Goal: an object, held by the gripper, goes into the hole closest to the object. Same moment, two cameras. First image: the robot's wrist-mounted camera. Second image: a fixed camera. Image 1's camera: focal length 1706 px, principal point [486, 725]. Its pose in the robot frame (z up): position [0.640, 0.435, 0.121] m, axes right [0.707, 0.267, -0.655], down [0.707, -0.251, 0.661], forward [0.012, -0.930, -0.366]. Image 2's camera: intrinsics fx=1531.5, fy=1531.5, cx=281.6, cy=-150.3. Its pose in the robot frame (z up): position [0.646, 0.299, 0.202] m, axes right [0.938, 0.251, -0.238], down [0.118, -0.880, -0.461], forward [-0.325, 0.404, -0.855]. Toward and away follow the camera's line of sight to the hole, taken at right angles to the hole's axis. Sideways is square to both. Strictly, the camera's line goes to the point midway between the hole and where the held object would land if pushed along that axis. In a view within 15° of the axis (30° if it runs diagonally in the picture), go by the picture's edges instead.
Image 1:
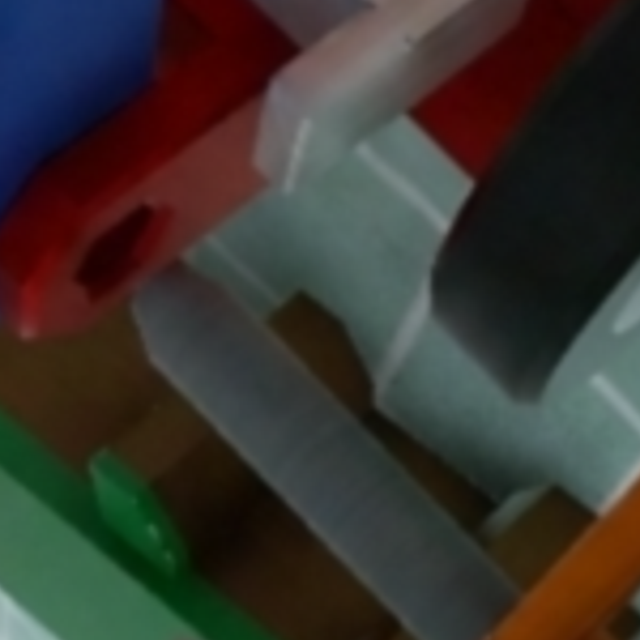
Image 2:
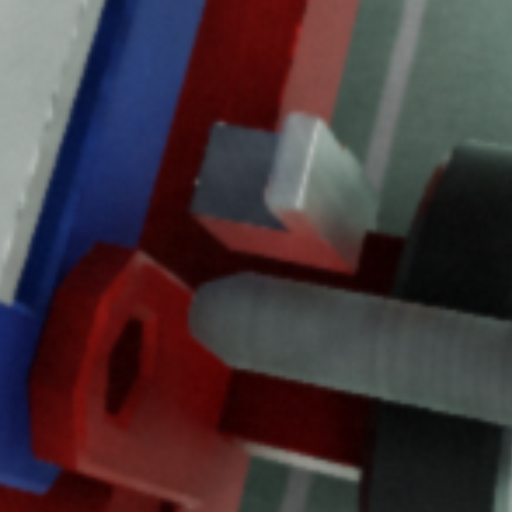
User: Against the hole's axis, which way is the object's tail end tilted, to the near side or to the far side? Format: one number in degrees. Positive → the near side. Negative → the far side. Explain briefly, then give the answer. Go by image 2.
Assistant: Leading end at [197, 310]
20 mm back along its center line: [414, 354]
If it were straight, that would be at [415, 358]
The difference has a component of 1.4 px to the near side
At about 2.35 px/mm, that's 1.4 / 2.35 = 0.6 mm
Its tail end leans asin(0.6 / 20) = 2° that way, so its leading end points to the far side
Final answer: 2
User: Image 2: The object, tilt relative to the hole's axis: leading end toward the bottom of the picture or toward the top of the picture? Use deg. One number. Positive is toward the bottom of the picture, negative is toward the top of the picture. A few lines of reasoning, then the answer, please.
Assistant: Leading end at [197, 310]
20 mm back along its center line: [414, 354]
If it were straight, that would be at [415, 358]
The difference has a component of 3.8 px toward the top of the picture
At about 12.39 px/mm, that's 3.8 / 12.39 = 0.3 mm
Its tail end leans asin(0.3 / 20) = 1° that way, so its leading end points toward the bottom of the picture
Final answer: 1
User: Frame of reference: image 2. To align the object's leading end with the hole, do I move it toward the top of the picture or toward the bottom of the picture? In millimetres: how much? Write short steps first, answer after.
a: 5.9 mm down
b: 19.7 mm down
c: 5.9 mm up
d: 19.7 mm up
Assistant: Leading end at [197, 310], hole at [131, 366]
Gap along the axis ≈ 5.5 mm
Pushed straight in, it lands at [140, 297]
Its miss has a component of 68.8 px toward the top of the picture
Scale that way ≈ 11.71 px/mm
Offset = 68.8 / 11.71 = 5.9 mm
Final answer: a
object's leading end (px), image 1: [152, 283]
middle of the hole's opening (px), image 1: [120, 252]
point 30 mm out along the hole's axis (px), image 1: [388, 519]
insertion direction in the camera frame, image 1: [-0.71, -0.71, 0.00]
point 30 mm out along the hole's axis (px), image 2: [458, 443]
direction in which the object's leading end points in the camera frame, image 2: [-0.94, -0.08, 0.34]
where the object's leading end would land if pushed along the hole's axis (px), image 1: [100, 232]
